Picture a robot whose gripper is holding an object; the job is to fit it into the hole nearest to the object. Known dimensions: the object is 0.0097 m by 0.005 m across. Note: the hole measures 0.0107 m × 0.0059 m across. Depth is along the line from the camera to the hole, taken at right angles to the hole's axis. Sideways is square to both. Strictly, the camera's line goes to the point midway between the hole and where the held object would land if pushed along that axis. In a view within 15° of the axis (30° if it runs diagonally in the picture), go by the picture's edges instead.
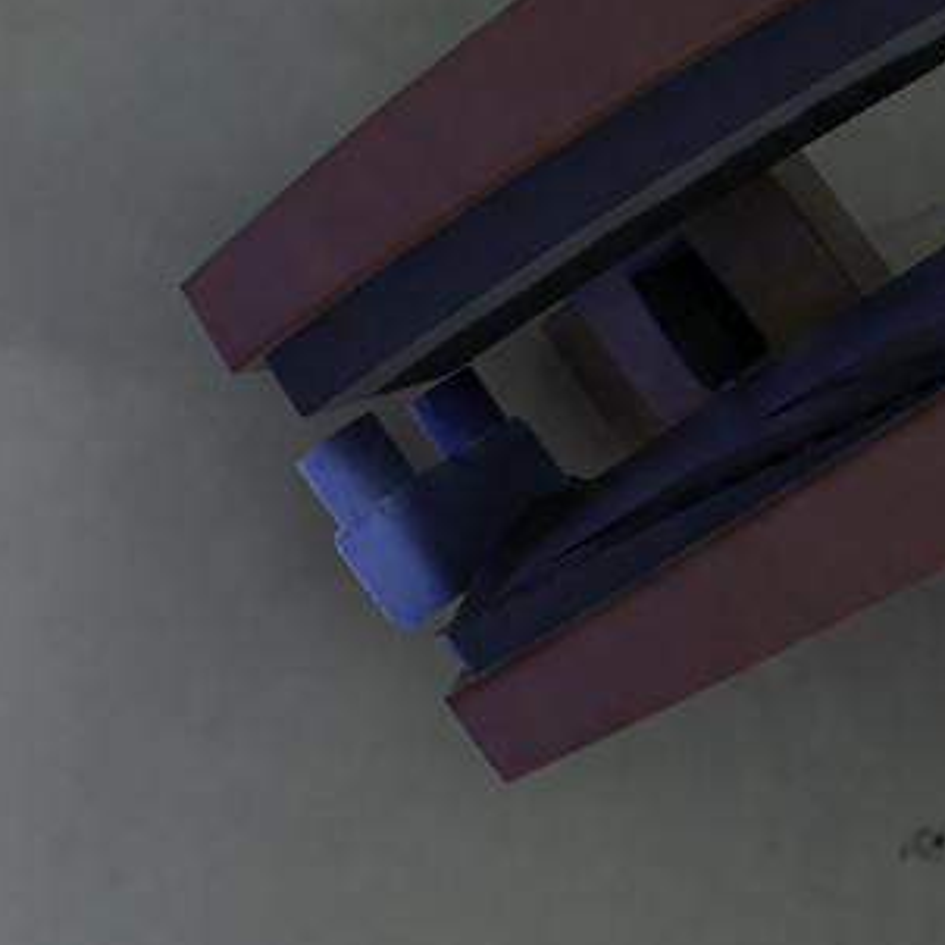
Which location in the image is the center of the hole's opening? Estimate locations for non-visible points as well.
(697, 315)
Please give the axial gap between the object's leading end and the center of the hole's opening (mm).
18.1 mm
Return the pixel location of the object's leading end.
(504, 440)
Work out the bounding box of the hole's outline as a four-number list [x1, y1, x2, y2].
[624, 233, 773, 397]
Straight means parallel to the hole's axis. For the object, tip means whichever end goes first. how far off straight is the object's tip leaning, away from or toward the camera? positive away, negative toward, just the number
+7°
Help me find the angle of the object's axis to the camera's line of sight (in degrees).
25°
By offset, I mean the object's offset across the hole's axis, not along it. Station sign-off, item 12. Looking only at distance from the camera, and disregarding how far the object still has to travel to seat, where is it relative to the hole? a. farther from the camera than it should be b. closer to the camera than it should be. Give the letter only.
a
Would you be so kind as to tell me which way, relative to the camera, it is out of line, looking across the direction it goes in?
Away from the camera
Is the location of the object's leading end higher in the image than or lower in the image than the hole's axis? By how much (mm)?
Lower, 0.3 mm
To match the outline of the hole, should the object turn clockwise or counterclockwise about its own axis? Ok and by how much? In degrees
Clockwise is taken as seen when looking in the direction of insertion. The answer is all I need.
Counterclockwise, 2°
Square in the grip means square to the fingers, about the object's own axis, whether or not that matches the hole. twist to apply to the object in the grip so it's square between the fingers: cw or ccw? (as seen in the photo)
cw
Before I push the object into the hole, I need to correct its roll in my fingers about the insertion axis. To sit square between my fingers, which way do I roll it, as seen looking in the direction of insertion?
Clockwise
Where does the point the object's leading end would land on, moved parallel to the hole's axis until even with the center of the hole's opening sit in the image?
(612, 373)
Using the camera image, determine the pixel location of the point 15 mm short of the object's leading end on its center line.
(397, 515)
